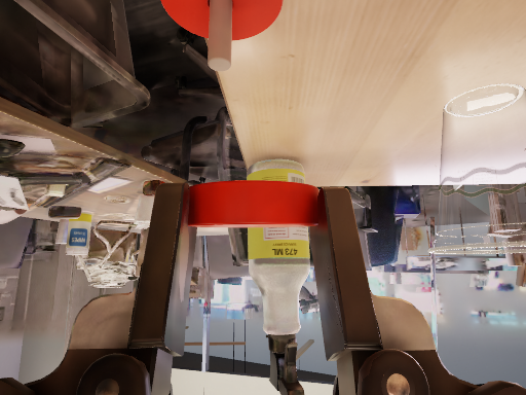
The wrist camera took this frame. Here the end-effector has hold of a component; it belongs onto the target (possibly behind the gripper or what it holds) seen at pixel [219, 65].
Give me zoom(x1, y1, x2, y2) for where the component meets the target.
zoom(140, 0, 440, 300)
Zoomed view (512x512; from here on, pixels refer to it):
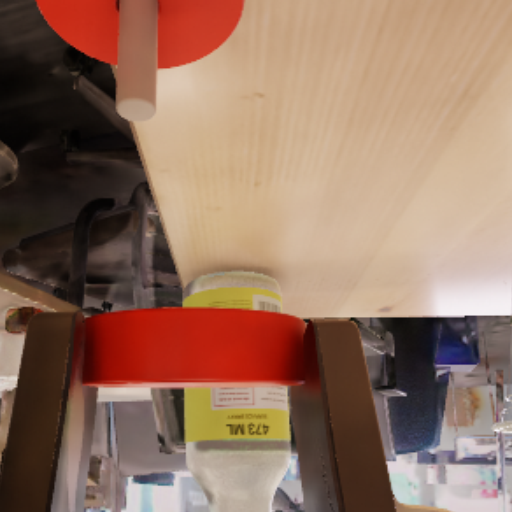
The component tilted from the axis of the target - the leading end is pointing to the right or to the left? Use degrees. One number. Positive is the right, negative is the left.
0
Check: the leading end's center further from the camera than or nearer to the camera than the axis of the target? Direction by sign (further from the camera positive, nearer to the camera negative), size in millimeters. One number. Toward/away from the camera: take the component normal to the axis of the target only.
4
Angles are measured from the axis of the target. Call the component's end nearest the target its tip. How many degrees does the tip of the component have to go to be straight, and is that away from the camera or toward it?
6°, away from the camera
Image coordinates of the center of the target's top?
(136, 111)
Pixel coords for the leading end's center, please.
(193, 323)
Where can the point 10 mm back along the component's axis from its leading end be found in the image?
(193, 384)
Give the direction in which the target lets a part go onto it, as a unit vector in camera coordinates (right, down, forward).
[-0.01, -0.98, 0.21]
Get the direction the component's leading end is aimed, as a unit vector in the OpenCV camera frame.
[0.00, -0.99, 0.10]
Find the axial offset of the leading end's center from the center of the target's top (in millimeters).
36 mm
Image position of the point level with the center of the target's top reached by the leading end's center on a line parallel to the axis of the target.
(193, 127)
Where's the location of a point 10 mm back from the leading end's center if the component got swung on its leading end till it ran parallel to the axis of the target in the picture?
(193, 383)
